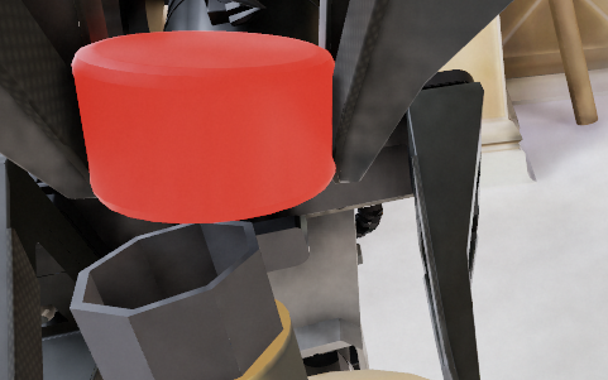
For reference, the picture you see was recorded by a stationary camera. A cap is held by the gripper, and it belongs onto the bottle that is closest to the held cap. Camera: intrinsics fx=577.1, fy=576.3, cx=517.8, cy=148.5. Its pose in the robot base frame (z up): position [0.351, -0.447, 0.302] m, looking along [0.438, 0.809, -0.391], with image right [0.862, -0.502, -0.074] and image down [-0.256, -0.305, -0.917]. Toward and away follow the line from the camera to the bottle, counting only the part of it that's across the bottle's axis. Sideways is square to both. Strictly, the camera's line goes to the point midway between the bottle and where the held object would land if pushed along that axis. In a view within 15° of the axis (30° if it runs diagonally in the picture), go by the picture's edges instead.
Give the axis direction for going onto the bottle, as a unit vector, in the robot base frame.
[0.00, 0.00, -1.00]

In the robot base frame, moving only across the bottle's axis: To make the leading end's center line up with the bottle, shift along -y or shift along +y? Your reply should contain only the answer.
+y

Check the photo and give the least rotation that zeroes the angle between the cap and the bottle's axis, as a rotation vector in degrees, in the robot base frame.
[-1, -10, 0]

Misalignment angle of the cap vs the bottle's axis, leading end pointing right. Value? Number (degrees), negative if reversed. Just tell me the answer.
-10.2

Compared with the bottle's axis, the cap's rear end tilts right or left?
right

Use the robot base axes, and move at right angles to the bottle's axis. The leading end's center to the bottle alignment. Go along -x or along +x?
-x

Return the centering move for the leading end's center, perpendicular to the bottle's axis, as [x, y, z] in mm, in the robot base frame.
[-10.4, 3.2, 0.0]

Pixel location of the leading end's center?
(224, 180)

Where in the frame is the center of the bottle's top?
(170, 260)

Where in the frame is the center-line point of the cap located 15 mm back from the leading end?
(216, 82)

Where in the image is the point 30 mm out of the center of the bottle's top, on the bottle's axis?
(101, 72)

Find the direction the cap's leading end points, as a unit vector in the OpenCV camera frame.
[-0.09, 0.94, 0.32]

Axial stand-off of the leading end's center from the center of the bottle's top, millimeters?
12 mm

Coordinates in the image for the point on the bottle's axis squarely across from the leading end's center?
(145, 192)

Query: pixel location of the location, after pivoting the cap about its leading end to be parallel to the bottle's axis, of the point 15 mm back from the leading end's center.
(195, 84)

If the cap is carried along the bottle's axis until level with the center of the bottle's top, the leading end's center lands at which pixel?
(244, 247)
